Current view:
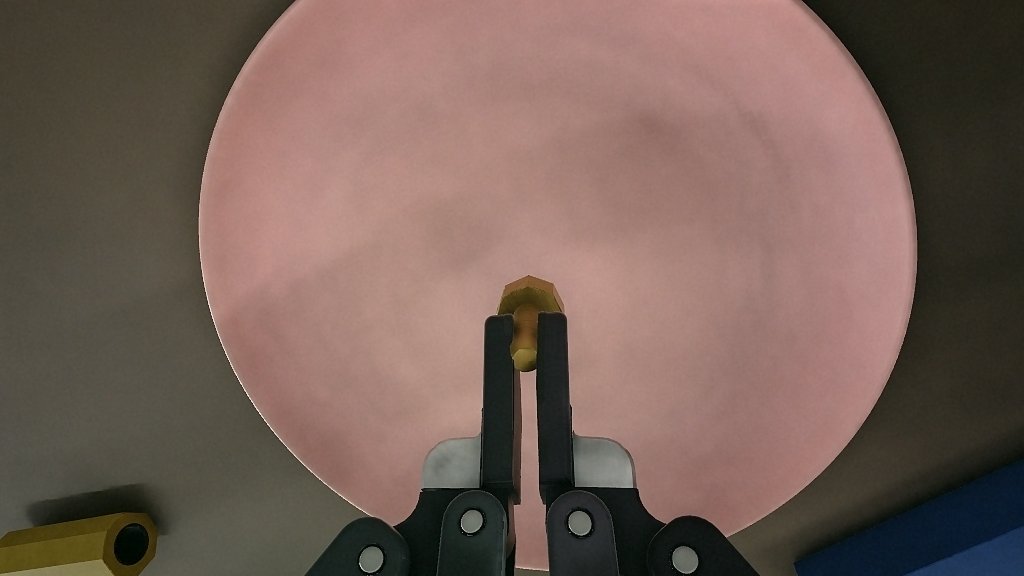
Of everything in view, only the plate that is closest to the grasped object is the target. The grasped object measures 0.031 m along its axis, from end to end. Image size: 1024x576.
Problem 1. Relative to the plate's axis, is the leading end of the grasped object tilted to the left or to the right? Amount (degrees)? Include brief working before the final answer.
Leading end at (530, 304)
30 mm back along its center line: (525, 358)
If it were straight, that would be at (514, 363)
The difference has a component of 9.1 px to the right
At about 4.69 px/mm, that's 9.1 / 4.69 = 1.9 mm
Its back end leans asin(1.9 / 30) = 4° that way, so its leading end points to the left
Final answer: left, 4°

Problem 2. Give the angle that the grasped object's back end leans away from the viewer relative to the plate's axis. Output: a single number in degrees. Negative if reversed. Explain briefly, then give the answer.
If it were straight, the grasped object would be seen about 26° from end-on
It's seen about 22° from end-on
Its back end leans 26 - 22 = 4° toward the viewer, so its leading end points away from the viewer
Final answer: -4

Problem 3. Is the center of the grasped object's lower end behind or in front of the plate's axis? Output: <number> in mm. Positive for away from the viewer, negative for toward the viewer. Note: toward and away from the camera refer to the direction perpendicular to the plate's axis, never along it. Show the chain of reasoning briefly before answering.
Leading end at (530, 304), plate at (531, 314)
Gap along the axis ≈ 10.8 mm
Pushed straight in, it lands at (535, 287)
Its miss has a component of 26.1 px toward the viewer
Scale that way ≈ 3.23 px/mm
Offset = 26.1 / 3.23 = 8.1 mm
Final answer: -8.1
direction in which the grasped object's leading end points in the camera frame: [0.07, -0.35, 0.93]
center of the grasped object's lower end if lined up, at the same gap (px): (527, 331)
